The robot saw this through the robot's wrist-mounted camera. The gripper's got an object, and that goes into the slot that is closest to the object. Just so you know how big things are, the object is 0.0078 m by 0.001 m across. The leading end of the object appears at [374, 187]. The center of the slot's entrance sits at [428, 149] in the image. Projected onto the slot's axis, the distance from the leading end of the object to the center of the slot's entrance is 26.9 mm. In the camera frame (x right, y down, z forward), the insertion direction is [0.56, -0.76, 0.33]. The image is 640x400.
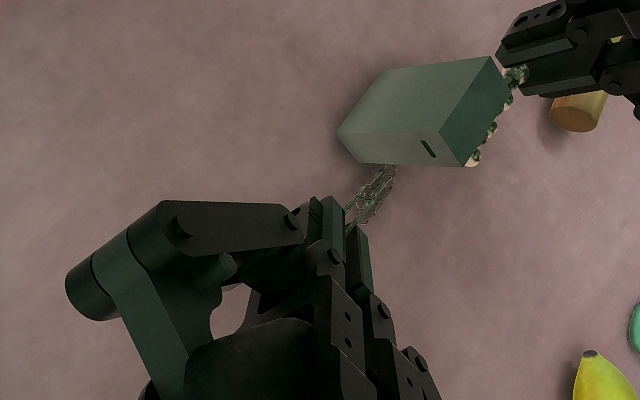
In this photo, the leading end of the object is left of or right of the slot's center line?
left
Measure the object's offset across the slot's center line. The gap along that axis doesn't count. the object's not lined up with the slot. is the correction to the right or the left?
to the right
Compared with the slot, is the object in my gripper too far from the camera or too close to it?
It's too close to the camera.
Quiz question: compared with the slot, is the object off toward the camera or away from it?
Toward it
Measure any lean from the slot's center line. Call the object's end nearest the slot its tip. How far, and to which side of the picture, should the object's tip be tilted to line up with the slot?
4° to the left
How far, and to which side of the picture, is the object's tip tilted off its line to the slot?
4° to the right
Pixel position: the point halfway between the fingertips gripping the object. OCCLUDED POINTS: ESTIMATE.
[325, 239]
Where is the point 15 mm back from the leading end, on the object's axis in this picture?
[349, 218]
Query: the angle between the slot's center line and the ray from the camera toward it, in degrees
61°
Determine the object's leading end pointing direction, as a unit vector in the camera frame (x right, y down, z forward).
[0.60, -0.71, 0.37]
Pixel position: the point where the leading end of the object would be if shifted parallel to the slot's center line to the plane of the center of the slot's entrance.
[412, 132]
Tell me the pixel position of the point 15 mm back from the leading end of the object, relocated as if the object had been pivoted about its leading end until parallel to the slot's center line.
[351, 220]
